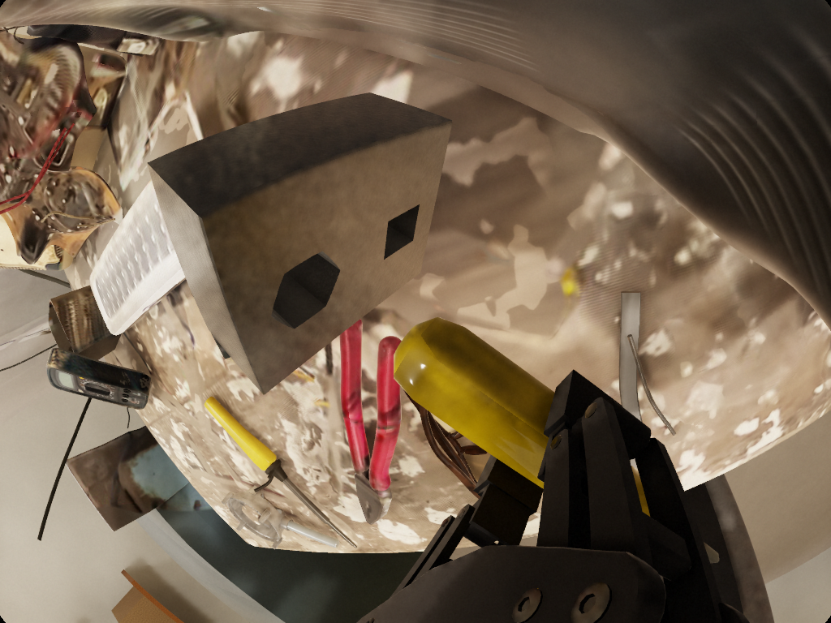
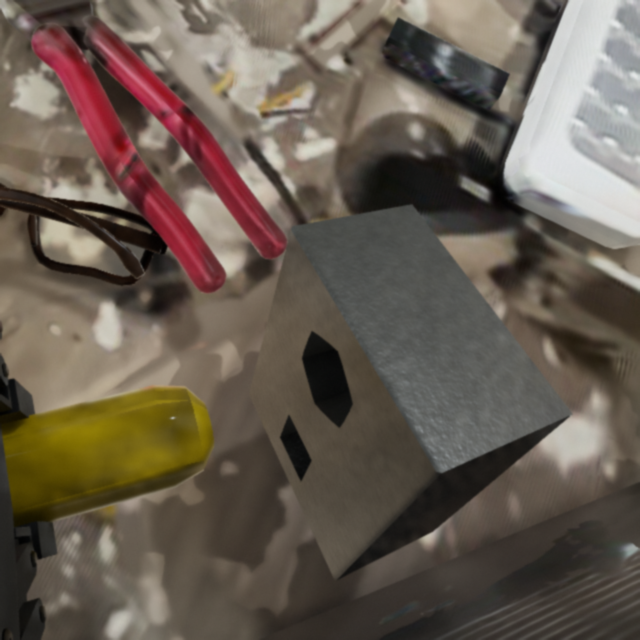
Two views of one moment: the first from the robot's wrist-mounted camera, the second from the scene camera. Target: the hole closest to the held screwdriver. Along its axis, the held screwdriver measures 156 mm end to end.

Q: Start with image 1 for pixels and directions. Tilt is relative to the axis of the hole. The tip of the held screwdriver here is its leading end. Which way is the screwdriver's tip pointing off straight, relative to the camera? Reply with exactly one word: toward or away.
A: toward

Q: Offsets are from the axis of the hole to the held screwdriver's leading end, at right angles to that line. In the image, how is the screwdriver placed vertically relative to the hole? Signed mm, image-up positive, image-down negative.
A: +6.7 mm

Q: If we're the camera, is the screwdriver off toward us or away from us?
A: away from us

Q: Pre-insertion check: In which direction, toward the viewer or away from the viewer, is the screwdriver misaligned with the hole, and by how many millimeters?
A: Away from the viewer, 6.2 mm
